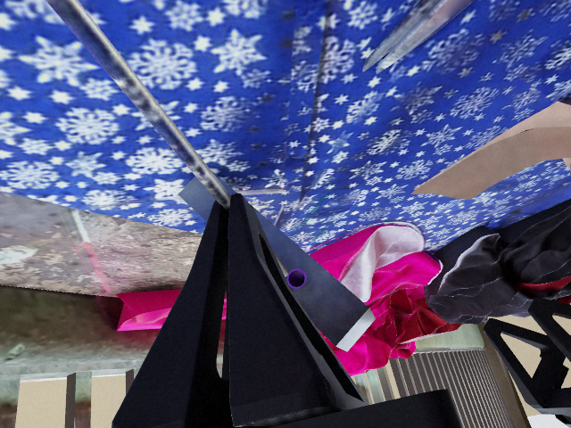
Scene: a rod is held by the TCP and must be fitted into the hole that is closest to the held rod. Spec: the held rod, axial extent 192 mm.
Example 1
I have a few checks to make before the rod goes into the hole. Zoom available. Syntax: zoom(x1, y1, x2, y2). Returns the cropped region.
zoom(240, 240, 340, 340)
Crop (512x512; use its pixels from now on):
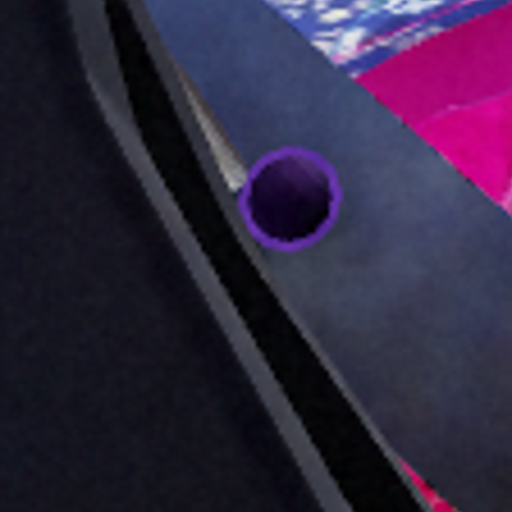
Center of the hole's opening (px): (289, 198)
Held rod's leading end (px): (237, 178)
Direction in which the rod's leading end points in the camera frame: [0.31, 0.49, 0.81]
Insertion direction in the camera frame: [0.27, 0.36, 0.90]
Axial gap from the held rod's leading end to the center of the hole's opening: 8 mm
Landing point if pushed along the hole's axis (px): (260, 198)
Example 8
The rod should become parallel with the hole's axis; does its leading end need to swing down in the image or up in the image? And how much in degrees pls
Can't tell exactly from this view: probably between 21° up and 47° down. A closer look or another angle would help.
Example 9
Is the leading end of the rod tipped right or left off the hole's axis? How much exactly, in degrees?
Can't tell exactly from this view: somewhere between 20° left and 48° right. A closer look or another angle would help.
